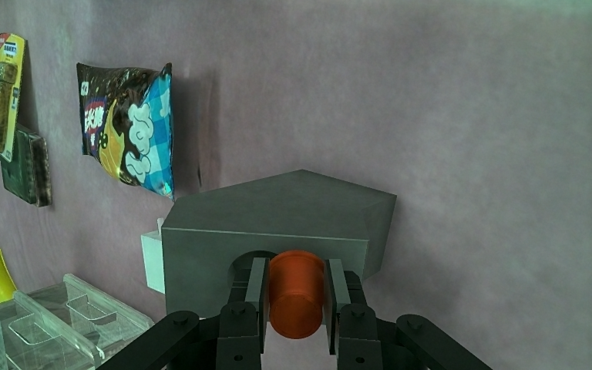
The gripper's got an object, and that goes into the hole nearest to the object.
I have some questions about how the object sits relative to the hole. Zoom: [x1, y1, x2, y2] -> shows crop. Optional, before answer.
[170, 110, 430, 370]
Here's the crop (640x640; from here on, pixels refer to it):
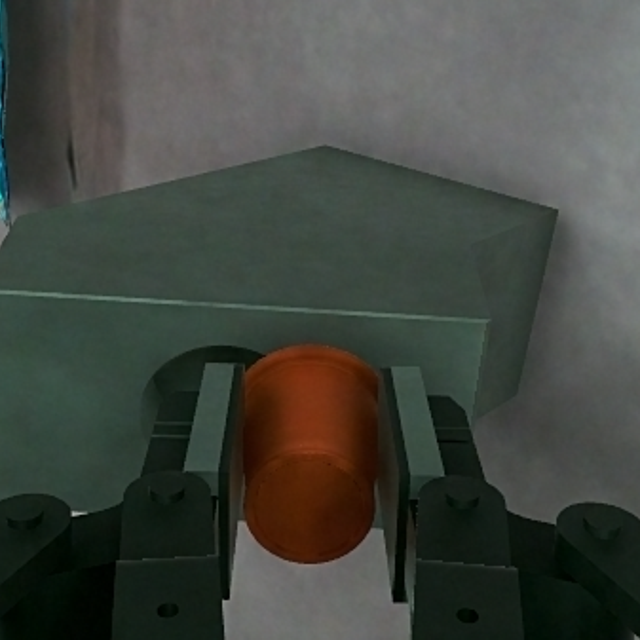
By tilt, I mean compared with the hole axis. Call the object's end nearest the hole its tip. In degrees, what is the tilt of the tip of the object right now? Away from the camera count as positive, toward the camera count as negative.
+6°
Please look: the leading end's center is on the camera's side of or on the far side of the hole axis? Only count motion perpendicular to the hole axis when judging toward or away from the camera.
camera's side
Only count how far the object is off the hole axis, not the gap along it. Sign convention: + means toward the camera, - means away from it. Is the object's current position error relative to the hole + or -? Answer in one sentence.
The error is +.
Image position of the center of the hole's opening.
(224, 417)
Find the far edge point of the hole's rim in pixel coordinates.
(220, 485)
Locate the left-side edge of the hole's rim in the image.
(138, 412)
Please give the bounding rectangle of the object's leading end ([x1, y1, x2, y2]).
[227, 343, 393, 490]
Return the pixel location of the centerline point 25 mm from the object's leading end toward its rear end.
(309, 496)
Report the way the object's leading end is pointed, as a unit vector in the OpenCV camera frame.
[0.01, -0.31, 0.95]
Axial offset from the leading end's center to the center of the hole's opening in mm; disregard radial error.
7 mm
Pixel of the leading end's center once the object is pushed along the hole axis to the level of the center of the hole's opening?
(310, 396)
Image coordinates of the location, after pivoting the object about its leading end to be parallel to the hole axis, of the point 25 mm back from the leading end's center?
(310, 509)
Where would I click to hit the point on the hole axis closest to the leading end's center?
(221, 440)
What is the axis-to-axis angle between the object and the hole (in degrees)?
6 degrees
